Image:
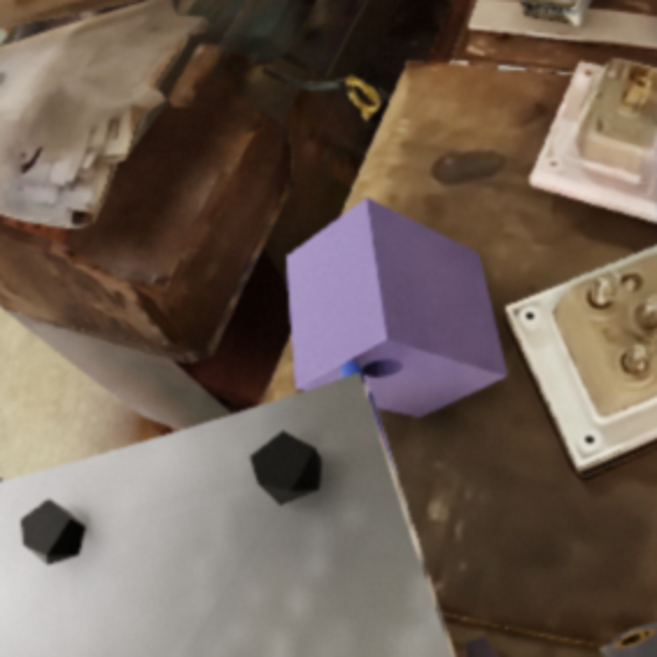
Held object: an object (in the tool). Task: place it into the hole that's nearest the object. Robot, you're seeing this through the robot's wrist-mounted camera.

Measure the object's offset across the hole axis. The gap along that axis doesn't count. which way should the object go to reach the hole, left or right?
right

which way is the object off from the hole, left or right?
left

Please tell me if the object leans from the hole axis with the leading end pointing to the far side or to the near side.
Far side

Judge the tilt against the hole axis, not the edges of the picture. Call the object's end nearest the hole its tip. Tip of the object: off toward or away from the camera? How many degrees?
Away, 12°

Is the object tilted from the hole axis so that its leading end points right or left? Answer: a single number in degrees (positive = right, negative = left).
-7

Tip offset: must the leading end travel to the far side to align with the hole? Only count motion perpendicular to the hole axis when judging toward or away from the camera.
Yes
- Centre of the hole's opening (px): [382, 368]
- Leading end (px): [349, 365]
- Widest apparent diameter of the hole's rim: 42 px
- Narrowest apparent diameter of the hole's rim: 17 px
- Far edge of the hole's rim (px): [382, 376]
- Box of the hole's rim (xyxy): [361, 359, 403, 377]
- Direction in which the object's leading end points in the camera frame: [-0.27, -0.62, 0.74]
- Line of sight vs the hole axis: 66°
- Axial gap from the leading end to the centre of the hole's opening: 2 mm
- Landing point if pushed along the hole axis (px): [349, 359]
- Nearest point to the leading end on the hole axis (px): [382, 374]
